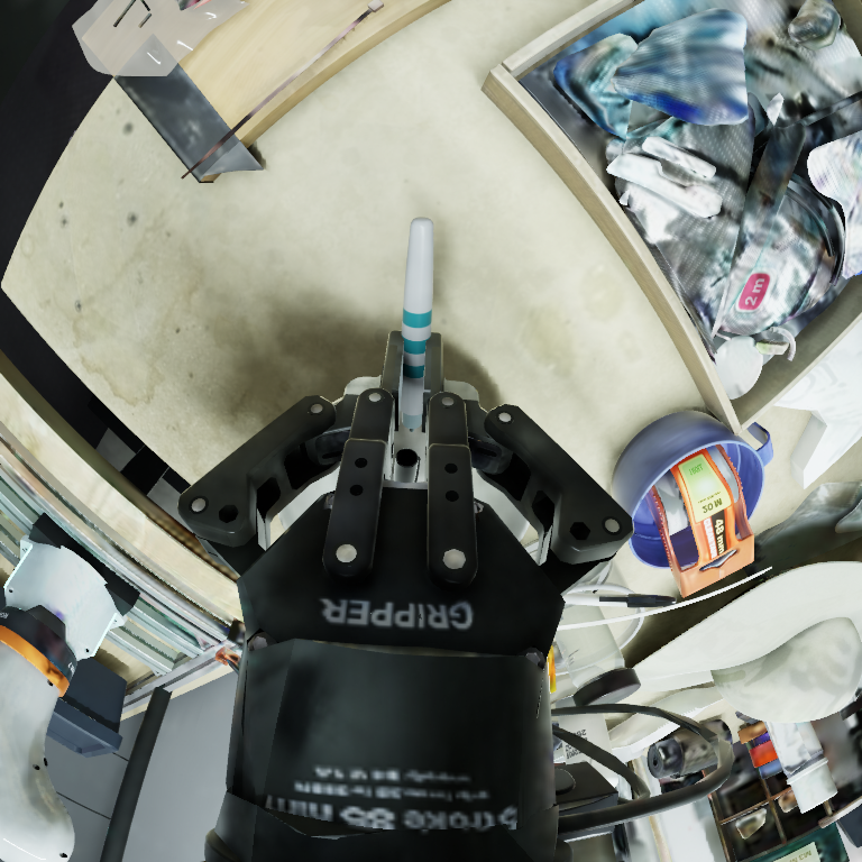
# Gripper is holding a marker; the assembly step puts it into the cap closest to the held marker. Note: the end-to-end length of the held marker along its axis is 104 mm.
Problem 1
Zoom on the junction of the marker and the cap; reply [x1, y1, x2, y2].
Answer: [320, 370, 450, 500]
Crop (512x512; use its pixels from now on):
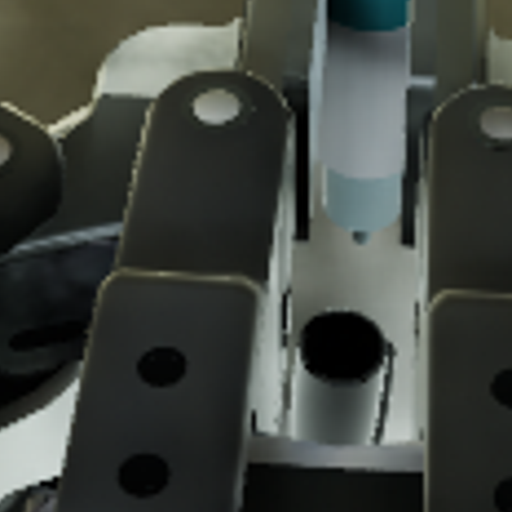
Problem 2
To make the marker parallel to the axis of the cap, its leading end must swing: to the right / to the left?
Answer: left
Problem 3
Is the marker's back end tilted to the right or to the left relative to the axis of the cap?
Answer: left
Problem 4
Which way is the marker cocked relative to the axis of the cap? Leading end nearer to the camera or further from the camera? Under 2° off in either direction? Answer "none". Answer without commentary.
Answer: nearer
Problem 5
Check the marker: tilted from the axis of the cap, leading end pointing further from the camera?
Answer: no
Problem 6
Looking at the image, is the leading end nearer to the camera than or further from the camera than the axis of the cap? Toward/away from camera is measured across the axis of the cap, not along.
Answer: nearer
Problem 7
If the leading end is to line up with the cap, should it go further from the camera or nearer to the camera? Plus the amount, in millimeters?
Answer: further, 3.0 mm
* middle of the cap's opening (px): [342, 346]
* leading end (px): [361, 241]
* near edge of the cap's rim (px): [338, 380]
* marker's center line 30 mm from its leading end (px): [368, 51]
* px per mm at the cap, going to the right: 7.3
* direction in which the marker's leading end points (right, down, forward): [-0.06, 0.68, 0.73]
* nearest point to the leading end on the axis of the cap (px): [358, 220]
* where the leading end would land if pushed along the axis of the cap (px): [345, 365]
